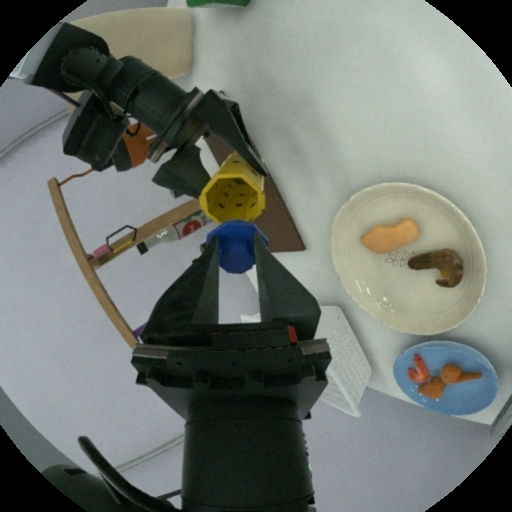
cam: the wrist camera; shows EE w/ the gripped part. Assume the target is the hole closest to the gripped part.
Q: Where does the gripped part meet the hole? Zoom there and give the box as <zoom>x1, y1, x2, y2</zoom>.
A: <zoom>150, 140, 300, 290</zoom>
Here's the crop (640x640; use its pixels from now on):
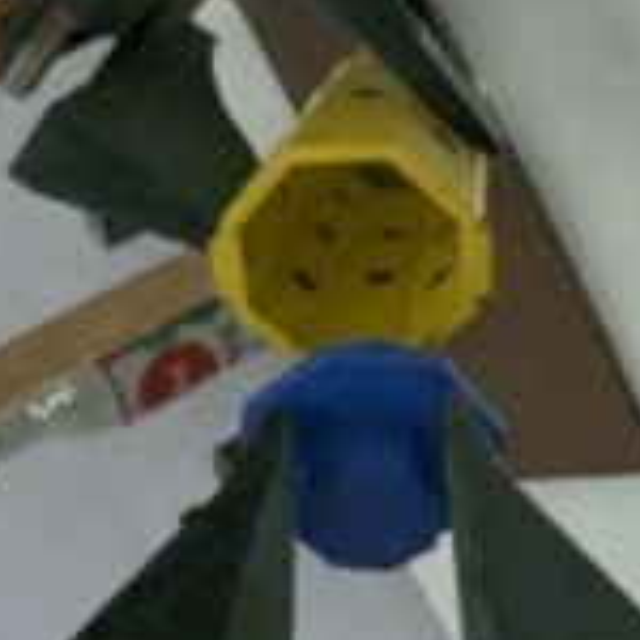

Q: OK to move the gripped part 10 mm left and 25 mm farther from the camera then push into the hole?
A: No. That move goes the wrong way. Swing the gripped part's tail end 9° left and 4° closer to the camera, pivoting on its leading end. Move the gripped part 10 mm left and 25 mm closer to the camera. Then guide it straight in.

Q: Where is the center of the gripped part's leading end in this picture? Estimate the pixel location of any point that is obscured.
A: x=368, y=412

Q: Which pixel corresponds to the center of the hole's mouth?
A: x=349, y=265

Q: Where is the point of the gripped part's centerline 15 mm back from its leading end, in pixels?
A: x=369, y=467

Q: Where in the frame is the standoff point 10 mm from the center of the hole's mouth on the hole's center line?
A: x=341, y=289

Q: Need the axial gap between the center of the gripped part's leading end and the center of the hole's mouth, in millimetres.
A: 7

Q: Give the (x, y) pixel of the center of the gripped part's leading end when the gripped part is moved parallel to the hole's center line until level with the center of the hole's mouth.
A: x=372, y=392

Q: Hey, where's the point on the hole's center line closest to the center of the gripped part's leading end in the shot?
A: x=343, y=282
